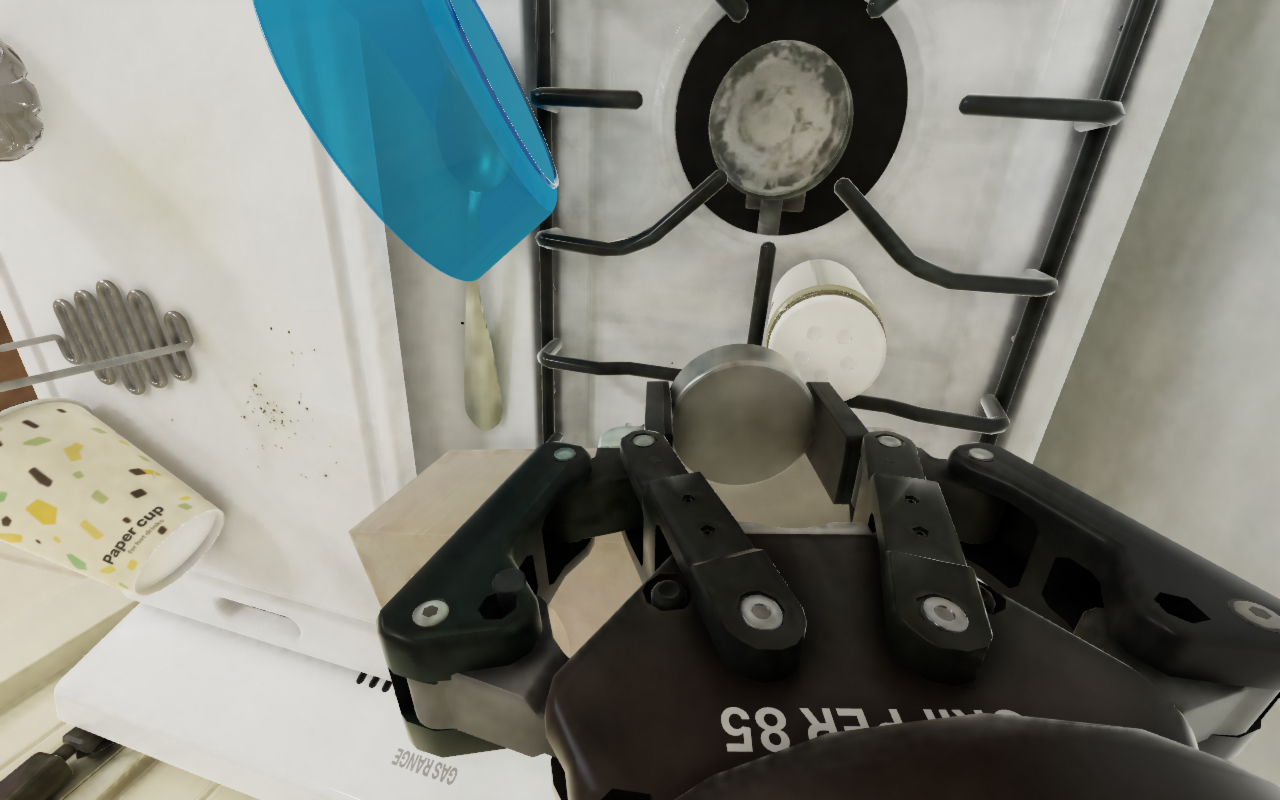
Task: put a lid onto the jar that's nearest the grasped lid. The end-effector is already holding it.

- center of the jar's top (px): (825, 353)
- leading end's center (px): (735, 407)
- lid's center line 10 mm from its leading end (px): (740, 423)
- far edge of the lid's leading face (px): (732, 463)
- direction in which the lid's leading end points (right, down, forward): [0.01, -0.49, 0.87]
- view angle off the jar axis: 17°
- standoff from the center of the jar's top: 29.7 mm
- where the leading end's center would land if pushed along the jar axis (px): (743, 376)

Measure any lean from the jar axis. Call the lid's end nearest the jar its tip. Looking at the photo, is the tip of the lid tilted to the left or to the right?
To the left.

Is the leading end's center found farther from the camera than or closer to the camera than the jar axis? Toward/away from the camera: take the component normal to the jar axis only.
farther

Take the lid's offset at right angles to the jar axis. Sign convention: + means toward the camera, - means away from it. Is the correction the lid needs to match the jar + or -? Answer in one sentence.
The correction is +.

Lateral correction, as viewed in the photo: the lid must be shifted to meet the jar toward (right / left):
Right

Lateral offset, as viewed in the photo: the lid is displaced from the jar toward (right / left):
Left

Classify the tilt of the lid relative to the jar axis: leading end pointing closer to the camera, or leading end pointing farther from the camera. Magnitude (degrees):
8° closer

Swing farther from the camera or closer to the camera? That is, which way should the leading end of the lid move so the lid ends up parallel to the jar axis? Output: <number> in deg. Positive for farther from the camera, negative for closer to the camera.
+8
